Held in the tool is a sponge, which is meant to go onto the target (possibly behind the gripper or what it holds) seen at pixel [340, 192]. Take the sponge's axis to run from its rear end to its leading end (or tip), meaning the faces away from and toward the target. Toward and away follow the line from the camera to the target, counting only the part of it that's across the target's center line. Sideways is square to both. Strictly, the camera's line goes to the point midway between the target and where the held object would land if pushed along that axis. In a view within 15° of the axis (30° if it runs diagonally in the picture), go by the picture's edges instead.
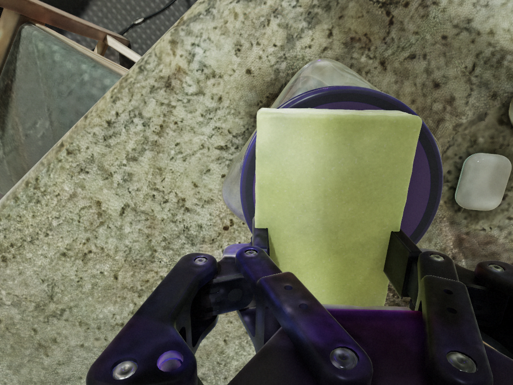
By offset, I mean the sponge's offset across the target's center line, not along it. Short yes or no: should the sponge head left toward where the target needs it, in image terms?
No

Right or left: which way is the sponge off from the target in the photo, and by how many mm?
Left, 16.8 mm

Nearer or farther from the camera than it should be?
farther

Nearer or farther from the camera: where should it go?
nearer

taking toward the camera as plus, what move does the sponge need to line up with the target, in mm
+3.2 mm

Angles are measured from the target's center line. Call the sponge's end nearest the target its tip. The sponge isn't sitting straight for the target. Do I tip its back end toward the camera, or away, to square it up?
Toward

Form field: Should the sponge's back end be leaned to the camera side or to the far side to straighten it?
The back end should be leaned 6° to the camera side.
